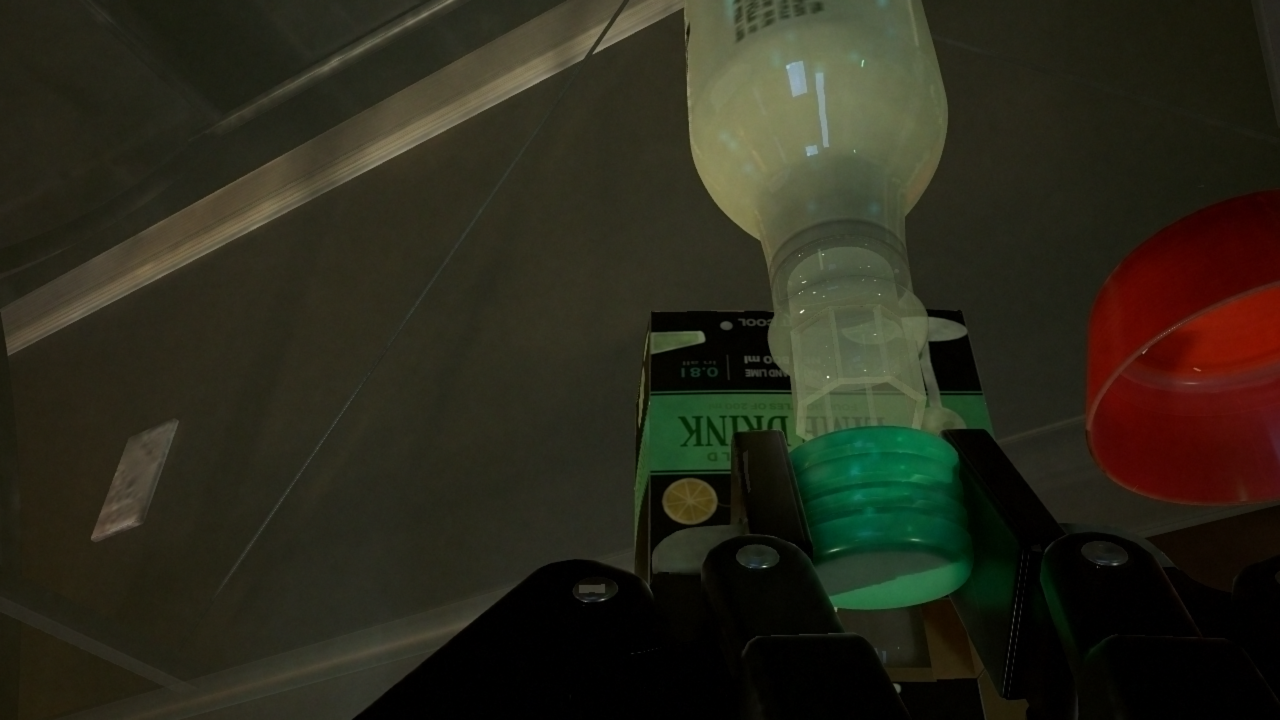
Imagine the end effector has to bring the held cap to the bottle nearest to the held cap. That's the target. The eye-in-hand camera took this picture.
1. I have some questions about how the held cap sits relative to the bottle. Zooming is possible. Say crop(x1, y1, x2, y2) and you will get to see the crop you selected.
crop(710, 280, 1070, 640)
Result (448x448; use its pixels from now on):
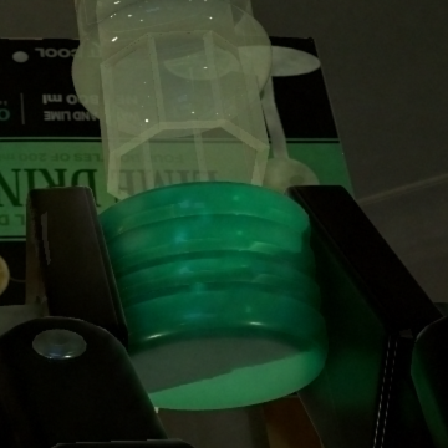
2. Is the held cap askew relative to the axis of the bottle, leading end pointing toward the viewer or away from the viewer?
Toward
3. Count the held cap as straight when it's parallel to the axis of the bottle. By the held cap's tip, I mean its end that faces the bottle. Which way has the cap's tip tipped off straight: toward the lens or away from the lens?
Toward the lens, by 8°.
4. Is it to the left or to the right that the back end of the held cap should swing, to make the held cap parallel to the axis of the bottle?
Right
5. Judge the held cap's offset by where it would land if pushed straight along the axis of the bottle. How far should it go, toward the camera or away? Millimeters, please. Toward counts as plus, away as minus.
-2.9 mm
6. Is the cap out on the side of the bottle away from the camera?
No
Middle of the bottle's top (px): [186, 170]
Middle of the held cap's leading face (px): [195, 229]
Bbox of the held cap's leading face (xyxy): [83, 176, 310, 276]
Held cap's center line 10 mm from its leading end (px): [204, 310]
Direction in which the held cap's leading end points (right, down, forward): [0.01, -0.85, 0.52]
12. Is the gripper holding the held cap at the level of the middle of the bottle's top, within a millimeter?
No
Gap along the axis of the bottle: 10.7 mm
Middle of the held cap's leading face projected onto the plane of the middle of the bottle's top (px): [184, 155]
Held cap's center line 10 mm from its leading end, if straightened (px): [206, 304]
